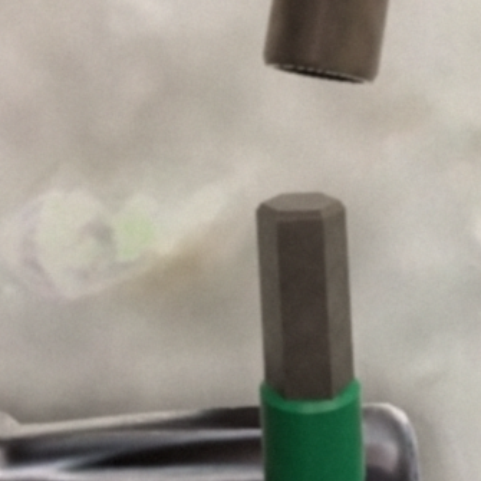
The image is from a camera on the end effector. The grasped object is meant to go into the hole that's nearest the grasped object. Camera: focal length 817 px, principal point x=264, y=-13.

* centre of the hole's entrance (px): x=318, y=74
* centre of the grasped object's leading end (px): x=300, y=201
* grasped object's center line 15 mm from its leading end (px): x=307, y=347
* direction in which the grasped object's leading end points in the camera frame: [-0.05, -1.00, 0.00]
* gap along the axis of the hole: 13.1 mm
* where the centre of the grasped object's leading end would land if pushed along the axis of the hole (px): x=320, y=74
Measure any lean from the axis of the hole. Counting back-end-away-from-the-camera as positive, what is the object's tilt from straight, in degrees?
11 degrees
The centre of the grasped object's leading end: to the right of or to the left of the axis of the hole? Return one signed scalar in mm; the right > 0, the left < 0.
0.2
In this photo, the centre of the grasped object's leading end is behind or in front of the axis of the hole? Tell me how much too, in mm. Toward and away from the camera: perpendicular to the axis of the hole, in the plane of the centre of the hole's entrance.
0.1 mm in front
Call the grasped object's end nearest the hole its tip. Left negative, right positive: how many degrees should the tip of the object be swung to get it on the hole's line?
12°
